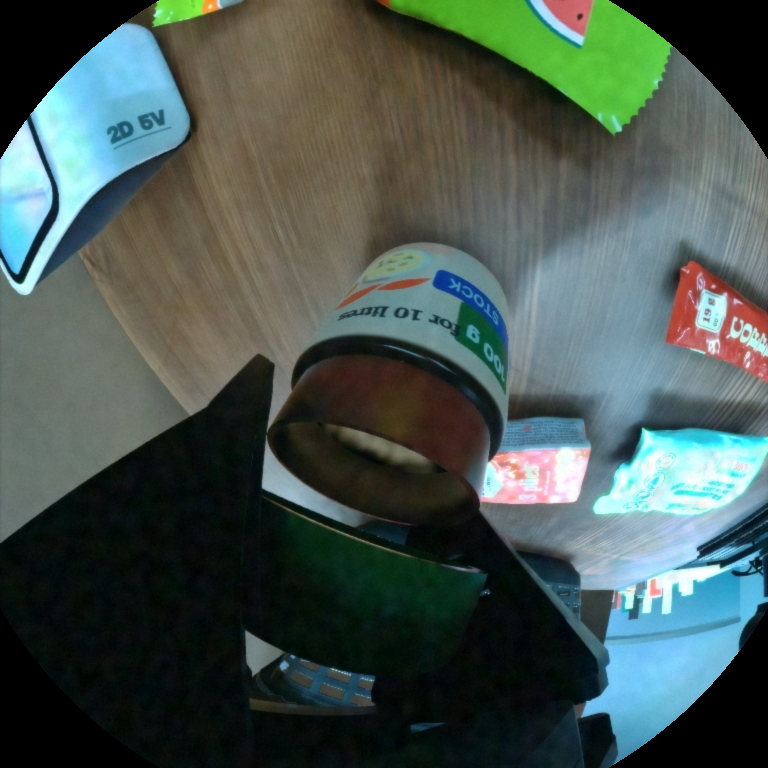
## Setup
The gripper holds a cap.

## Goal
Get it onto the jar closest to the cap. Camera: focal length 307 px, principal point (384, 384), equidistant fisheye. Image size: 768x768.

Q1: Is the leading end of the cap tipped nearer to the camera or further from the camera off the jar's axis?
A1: nearer
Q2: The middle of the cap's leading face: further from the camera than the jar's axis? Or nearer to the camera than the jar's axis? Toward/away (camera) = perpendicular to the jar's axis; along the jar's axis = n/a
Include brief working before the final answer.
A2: Leading end at (349, 528), jar at (367, 486)
Gap along the axis ≈ 13.0 mm
Pushed straight on, it lands at (367, 482)
Its miss has a component of 3.7 px nearer to the camera
Scale that way ≈ 1.28 px/mm
Offset = 3.7 / 1.28 = 2.9 mm
Answer: nearer
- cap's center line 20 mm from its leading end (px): (320, 600)
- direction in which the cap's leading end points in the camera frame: [0.34, -0.83, 0.43]
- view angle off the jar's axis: 71°
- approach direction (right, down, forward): [0.31, -0.72, 0.62]
